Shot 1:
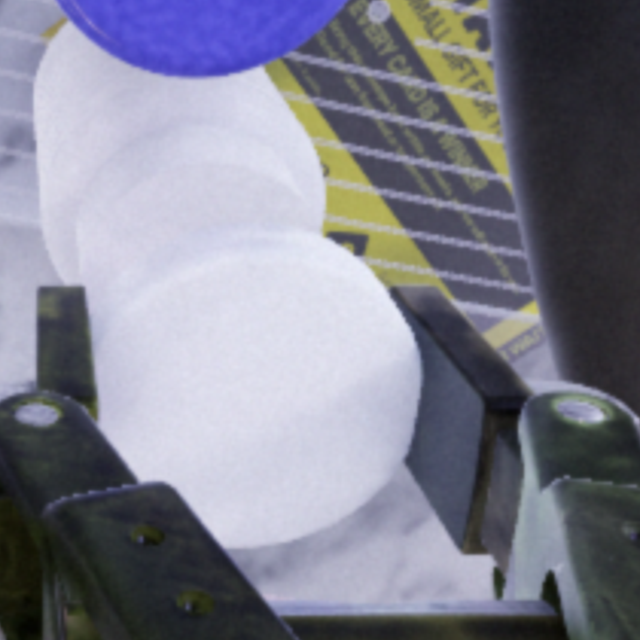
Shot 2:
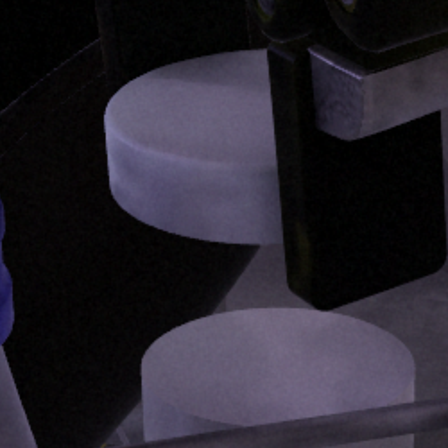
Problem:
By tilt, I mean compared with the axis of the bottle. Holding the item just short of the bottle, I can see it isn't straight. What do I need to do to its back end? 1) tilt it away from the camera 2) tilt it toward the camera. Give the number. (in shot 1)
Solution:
1
